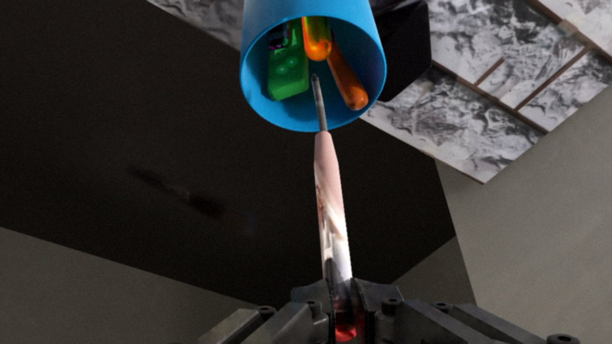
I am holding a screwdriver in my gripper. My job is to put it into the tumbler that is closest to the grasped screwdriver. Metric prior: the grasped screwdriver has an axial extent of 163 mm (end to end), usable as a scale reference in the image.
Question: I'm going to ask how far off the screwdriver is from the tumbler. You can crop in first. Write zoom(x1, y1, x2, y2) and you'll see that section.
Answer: zoom(140, 0, 440, 300)
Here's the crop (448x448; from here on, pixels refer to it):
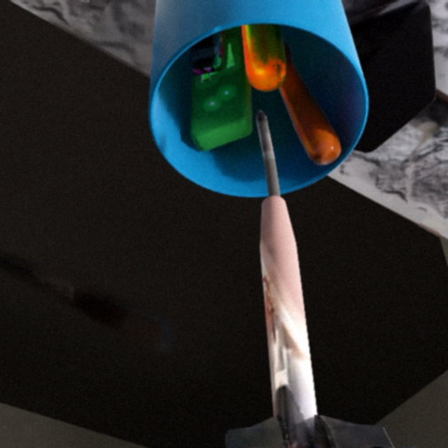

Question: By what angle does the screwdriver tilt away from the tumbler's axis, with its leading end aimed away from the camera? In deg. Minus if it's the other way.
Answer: 1

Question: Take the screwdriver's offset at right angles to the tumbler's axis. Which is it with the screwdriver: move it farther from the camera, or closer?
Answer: Move it farther from the camera, 4.0 mm.

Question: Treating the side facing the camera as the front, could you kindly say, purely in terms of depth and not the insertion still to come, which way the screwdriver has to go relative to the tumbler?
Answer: Toward the back

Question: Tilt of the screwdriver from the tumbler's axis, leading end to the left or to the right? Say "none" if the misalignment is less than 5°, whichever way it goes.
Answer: none
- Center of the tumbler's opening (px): [258, 116]
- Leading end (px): [260, 111]
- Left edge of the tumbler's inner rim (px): [154, 128]
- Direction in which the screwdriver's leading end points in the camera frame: [-0.05, -0.71, 0.71]
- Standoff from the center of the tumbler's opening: 2.0 mm
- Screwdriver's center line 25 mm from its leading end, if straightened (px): [264, 153]
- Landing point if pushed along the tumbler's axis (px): [259, 108]
